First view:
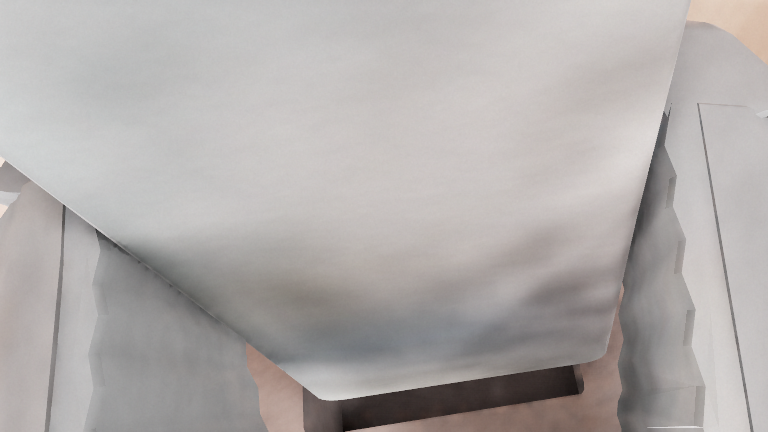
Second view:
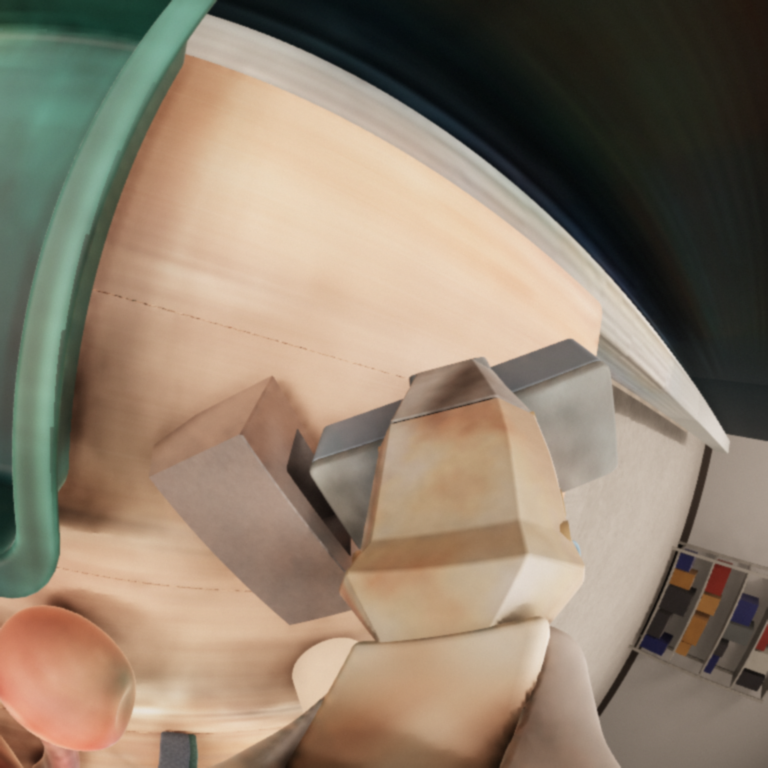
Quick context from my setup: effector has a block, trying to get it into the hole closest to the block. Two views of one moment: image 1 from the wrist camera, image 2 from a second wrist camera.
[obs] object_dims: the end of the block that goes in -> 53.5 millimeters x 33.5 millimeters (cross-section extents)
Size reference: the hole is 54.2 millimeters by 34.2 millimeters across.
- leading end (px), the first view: (448, 298)
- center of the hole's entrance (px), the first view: (430, 332)
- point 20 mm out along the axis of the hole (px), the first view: (409, 288)
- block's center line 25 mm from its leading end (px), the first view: (431, 250)
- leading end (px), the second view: (340, 491)
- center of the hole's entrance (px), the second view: (323, 493)
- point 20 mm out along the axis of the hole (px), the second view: (363, 477)
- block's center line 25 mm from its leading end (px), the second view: (390, 477)
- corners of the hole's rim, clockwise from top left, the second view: (297, 427), (350, 509), (350, 557), (285, 469)
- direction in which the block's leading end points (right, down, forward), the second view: [-0.92, 0.33, 0.19]
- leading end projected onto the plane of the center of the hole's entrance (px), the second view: (328, 496)
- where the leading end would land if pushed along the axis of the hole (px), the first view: (453, 311)
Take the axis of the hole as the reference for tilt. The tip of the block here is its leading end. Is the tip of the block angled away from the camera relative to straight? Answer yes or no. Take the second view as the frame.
yes
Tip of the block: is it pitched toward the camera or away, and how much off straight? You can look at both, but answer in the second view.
Away, 5°
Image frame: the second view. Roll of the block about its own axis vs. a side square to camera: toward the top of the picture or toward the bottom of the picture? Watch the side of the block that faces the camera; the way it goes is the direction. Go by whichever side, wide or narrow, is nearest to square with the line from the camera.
down
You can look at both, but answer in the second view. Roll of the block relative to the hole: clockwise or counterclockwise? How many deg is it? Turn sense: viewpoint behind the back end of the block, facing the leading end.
0°
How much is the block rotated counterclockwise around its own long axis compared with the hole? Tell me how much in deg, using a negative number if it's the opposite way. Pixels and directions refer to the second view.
0
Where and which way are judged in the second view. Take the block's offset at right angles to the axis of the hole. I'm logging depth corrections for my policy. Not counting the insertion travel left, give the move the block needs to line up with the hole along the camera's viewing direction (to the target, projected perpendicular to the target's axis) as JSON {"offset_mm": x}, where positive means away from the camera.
{"offset_mm": -5.9}
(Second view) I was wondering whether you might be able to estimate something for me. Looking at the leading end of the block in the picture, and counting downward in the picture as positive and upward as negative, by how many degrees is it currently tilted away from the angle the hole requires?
-6°
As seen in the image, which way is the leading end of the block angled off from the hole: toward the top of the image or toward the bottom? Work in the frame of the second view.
top
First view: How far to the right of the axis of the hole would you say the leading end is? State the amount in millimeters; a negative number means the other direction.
5.9
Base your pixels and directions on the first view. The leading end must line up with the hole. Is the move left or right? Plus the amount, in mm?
left, 5.9 mm
